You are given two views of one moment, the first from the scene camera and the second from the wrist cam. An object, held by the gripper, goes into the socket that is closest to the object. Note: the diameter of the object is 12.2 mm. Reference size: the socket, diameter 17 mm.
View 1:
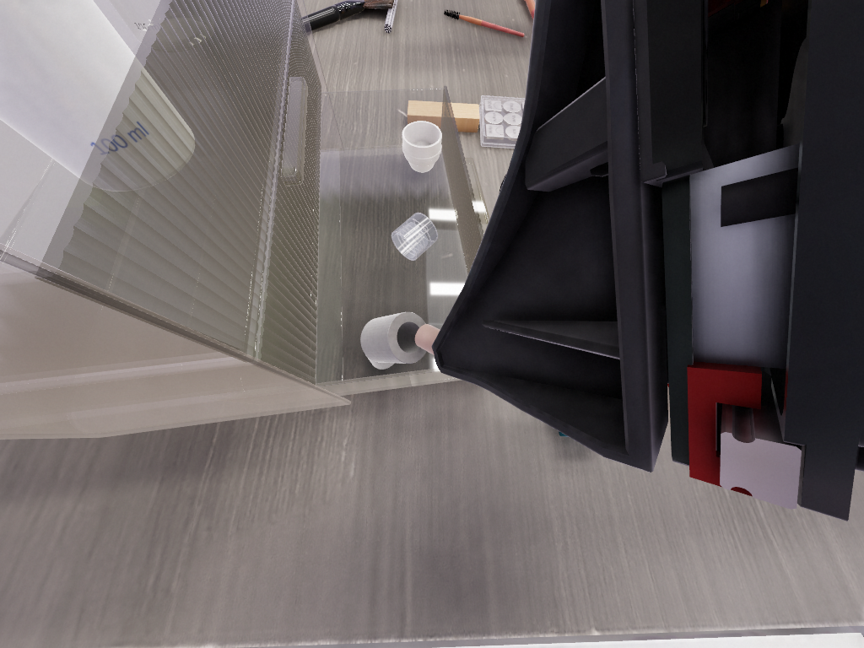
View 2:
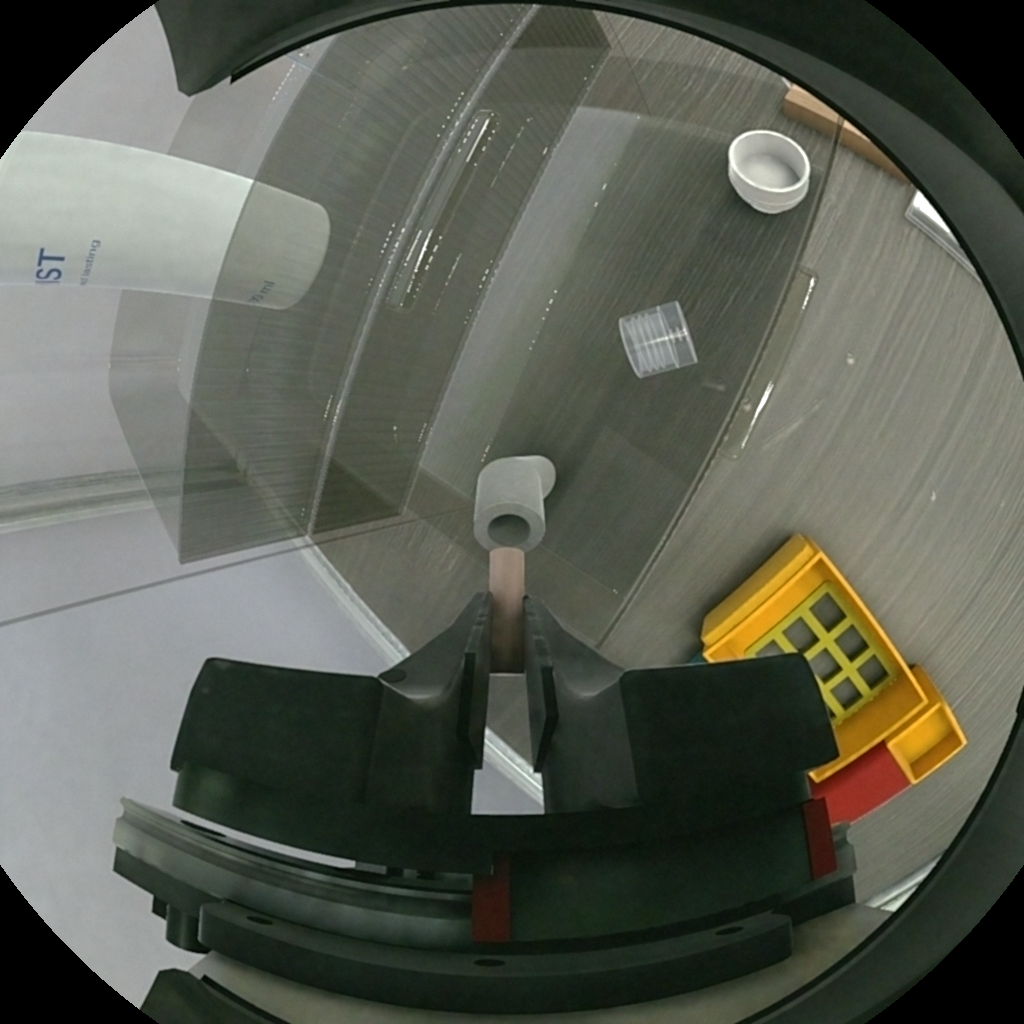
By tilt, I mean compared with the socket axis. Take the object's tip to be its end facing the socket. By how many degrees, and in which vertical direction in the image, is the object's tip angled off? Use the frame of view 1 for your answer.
24.6° up
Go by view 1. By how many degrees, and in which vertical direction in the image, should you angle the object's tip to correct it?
24.6° down
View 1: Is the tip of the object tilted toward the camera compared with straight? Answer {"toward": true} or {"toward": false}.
{"toward": true}
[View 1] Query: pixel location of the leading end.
(424, 335)
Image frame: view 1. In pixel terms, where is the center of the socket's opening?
(410, 337)
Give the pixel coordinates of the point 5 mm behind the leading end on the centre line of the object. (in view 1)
(430, 339)
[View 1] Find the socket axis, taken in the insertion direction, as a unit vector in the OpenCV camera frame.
[-0.65, 0.09, 0.75]
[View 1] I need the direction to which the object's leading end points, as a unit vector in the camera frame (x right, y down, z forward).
[-0.70, -0.33, 0.63]
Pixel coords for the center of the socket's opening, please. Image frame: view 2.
(509, 530)
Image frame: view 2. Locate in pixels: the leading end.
(507, 553)
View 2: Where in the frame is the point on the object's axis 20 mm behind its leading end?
(506, 606)
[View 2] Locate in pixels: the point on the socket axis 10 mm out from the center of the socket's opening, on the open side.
(508, 548)
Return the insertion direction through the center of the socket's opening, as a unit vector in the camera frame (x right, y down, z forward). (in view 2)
[0.00, -0.64, 0.77]
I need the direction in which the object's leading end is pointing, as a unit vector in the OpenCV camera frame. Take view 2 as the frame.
[0.00, -0.91, 0.42]
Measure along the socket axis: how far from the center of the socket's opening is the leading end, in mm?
12.9 mm
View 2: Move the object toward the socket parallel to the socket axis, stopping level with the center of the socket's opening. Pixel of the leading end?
(507, 529)
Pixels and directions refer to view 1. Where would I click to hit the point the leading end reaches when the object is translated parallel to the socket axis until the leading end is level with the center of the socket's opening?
(408, 336)
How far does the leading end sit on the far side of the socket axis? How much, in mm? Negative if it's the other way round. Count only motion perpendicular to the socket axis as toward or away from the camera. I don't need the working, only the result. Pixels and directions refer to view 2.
-0.5
